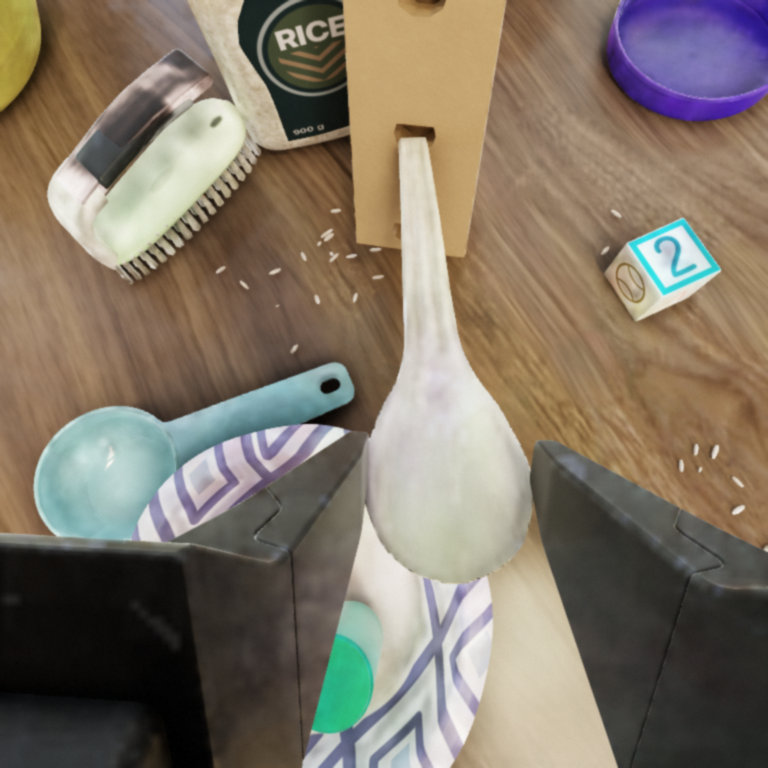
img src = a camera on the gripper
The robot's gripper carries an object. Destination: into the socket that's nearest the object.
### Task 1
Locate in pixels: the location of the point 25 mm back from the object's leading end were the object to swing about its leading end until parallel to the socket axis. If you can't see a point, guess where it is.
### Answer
(399, 180)
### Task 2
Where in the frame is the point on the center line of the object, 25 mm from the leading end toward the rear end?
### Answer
(417, 187)
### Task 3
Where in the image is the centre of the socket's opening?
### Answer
(414, 138)
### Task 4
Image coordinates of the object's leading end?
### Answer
(412, 141)
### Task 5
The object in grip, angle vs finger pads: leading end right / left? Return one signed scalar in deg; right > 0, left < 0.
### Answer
-5.2
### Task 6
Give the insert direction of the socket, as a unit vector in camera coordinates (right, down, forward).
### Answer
[0.21, -0.79, 0.58]
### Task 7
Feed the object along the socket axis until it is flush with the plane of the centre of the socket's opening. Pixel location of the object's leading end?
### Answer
(414, 137)
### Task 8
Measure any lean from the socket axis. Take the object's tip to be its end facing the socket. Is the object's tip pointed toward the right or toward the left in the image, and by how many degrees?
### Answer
Toward the left, 14.7°
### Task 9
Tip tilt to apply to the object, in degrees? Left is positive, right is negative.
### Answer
-14.7°
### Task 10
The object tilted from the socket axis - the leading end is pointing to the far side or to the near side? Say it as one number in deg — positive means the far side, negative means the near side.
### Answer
-1.3
